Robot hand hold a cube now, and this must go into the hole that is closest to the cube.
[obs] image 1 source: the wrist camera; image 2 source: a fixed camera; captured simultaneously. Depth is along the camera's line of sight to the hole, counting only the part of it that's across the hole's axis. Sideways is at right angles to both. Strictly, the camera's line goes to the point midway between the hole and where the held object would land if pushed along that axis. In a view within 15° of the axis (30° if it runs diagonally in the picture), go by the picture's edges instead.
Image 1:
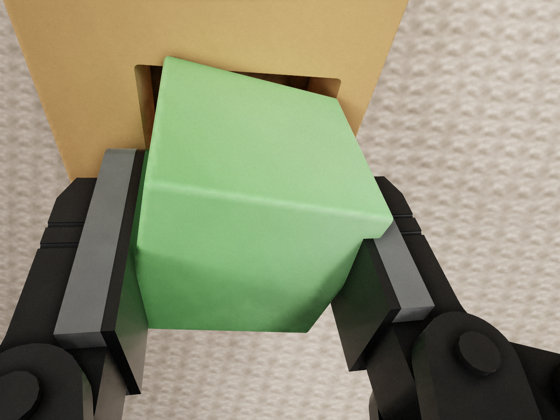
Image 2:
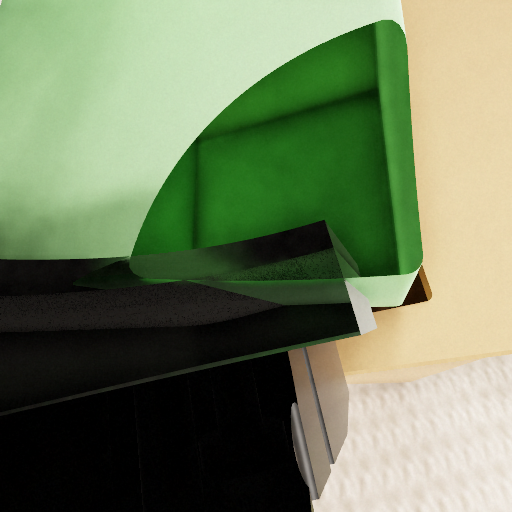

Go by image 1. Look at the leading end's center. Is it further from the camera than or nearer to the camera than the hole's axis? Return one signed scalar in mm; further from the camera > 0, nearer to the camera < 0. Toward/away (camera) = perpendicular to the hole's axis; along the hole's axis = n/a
-2.3
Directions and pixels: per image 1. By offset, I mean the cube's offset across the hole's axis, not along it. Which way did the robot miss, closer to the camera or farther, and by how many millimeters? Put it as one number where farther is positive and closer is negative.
-2.3 mm
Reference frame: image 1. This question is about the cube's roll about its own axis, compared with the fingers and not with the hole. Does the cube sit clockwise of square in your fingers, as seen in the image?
Yes
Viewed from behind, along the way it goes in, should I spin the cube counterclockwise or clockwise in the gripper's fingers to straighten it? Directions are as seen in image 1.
counterclockwise
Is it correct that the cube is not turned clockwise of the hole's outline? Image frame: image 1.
No
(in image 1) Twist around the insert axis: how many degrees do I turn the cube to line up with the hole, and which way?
10.6°, counterclockwise
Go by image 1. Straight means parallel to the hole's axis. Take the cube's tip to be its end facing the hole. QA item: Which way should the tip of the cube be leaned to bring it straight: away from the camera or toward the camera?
The tip should be leaned 4.4° toward the camera.
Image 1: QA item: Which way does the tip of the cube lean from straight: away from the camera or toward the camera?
The tip leans 4.4° away from the camera.
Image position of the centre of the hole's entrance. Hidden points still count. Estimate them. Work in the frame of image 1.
(236, 151)
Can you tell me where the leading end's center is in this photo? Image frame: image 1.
(236, 148)
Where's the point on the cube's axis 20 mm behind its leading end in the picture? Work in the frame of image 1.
(242, 210)
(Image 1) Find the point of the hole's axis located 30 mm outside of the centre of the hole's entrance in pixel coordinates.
(246, 257)
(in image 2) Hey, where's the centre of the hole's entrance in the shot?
(273, 215)
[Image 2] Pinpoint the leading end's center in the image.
(279, 206)
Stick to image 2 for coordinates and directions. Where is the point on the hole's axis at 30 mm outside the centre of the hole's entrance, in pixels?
(147, 128)
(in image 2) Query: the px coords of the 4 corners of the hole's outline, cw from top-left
(176, 166), (354, 71), (434, 299), (198, 348)
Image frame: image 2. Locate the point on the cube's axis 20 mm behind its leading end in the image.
(224, 148)
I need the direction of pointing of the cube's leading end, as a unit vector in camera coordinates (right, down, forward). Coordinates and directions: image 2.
[0.40, 0.20, 0.89]
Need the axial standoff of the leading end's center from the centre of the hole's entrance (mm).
1.7
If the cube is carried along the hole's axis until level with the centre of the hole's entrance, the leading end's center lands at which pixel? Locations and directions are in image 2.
(283, 209)
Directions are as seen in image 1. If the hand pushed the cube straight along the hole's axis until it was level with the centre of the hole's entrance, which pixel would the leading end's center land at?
(235, 143)
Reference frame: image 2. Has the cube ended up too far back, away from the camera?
No
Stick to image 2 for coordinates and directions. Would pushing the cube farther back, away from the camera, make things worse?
No
